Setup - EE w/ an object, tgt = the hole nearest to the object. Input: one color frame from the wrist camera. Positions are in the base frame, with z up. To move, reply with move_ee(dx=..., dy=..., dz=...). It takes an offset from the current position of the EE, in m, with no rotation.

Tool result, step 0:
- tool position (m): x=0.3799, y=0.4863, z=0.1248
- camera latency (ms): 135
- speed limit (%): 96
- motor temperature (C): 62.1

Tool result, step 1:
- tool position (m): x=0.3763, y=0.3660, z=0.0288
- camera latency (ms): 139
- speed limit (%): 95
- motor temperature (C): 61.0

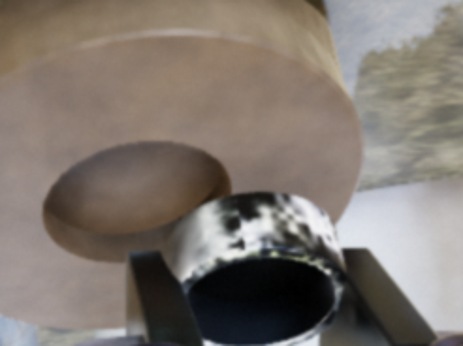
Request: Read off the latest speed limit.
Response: 95%

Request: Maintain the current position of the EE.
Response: move_ee(dx=0.0000, dy=0.0000, dz=0.0000)
